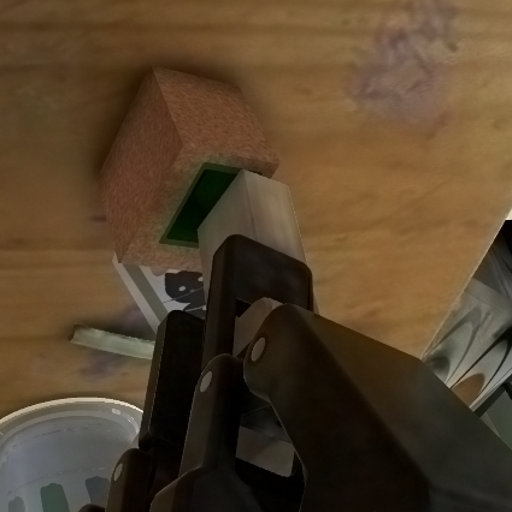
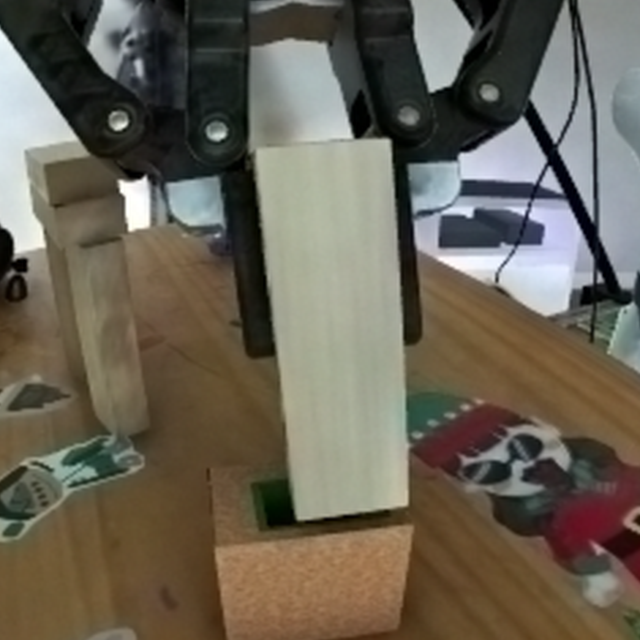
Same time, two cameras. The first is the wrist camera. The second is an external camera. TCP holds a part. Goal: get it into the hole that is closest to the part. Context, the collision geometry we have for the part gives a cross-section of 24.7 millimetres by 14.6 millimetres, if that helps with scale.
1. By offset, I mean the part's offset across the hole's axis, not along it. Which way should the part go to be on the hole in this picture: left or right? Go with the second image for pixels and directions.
left
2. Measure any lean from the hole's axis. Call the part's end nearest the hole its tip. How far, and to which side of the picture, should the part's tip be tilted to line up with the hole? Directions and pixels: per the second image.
6° to the left
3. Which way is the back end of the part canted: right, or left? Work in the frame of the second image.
It's canted left.
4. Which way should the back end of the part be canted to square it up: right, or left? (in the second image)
It should be canted right.
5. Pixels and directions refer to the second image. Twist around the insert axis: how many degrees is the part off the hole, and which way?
3°, clockwise
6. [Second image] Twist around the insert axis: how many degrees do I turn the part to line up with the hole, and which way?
3°, counterclockwise
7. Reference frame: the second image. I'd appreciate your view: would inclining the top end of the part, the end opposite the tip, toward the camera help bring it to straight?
Yes
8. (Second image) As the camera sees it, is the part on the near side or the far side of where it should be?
the near side
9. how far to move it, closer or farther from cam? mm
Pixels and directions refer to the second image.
farther, 4.6 mm
